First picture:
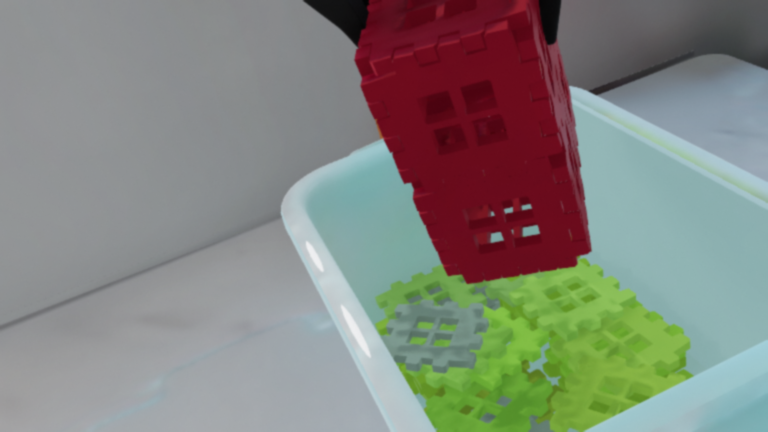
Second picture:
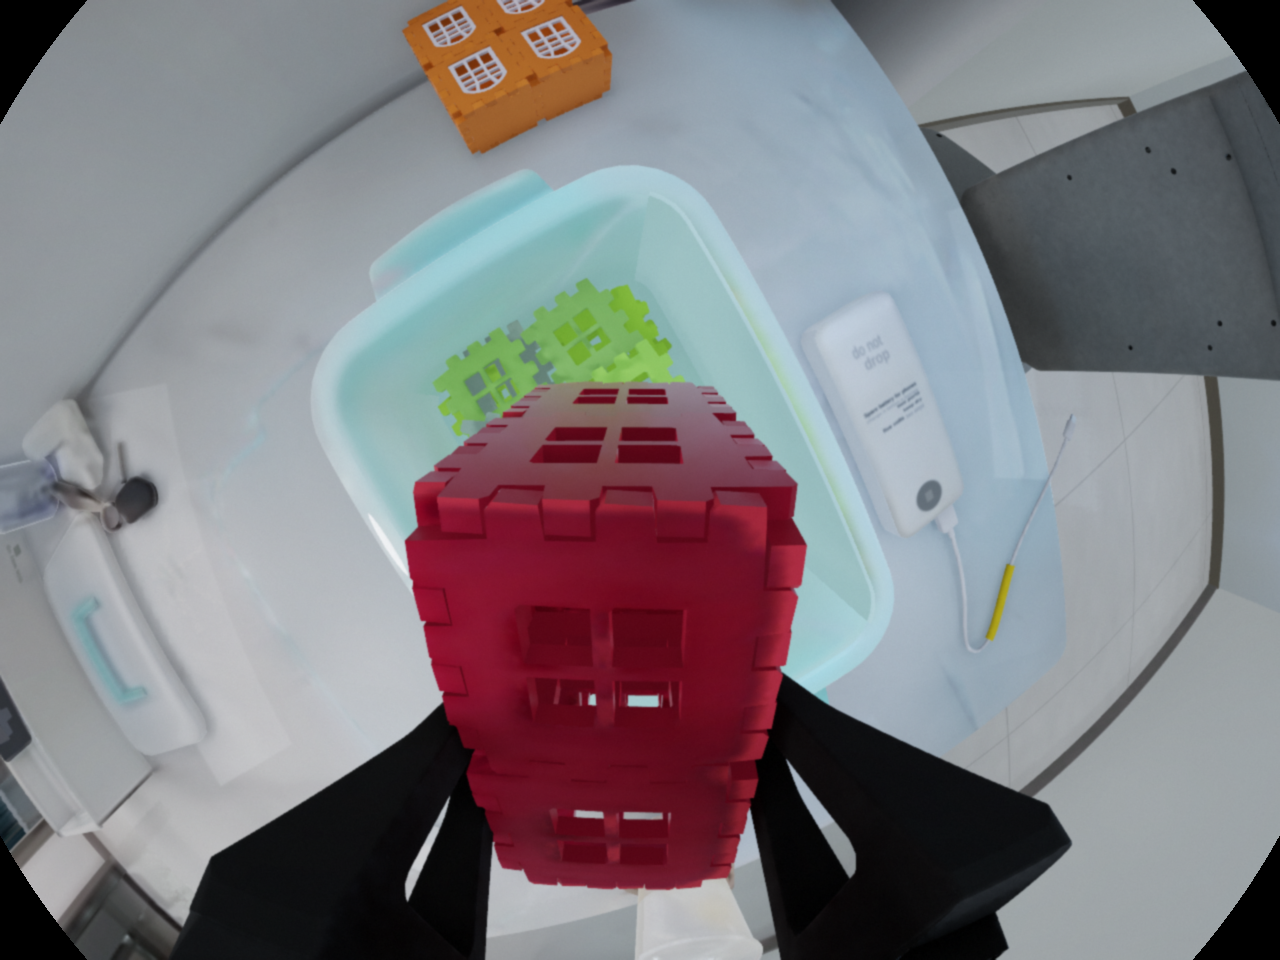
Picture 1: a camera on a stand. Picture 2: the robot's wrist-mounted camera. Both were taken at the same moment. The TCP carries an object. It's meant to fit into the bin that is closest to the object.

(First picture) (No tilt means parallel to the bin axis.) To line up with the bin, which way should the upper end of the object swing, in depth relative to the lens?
Away from the lens
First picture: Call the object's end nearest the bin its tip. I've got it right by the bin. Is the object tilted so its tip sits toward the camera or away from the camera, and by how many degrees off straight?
Tip away from the camera, 9°
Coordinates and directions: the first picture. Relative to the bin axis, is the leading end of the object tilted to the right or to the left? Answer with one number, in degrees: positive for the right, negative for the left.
6
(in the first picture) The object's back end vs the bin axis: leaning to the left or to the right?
left
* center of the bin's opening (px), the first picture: x=520, y=219
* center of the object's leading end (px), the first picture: x=517, y=186
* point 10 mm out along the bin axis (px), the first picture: x=516, y=199
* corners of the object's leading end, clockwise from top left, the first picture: x=460, y=127, x=572, y=101, x=593, y=264, x=452, y=287
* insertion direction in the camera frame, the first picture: [0.25, 0.82, 0.52]
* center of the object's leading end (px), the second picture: x=626, y=529
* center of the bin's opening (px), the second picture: x=619, y=518
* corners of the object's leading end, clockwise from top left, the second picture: x=542, y=381, x=710, y=382, x=694, y=646, x=559, y=644
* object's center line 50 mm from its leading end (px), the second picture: x=619, y=612
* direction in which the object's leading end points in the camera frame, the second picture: [0.01, -0.33, 0.94]
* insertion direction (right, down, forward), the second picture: [-0.08, -0.17, 0.98]
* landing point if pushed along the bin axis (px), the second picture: x=623, y=517
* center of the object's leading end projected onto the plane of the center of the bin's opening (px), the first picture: x=523, y=218
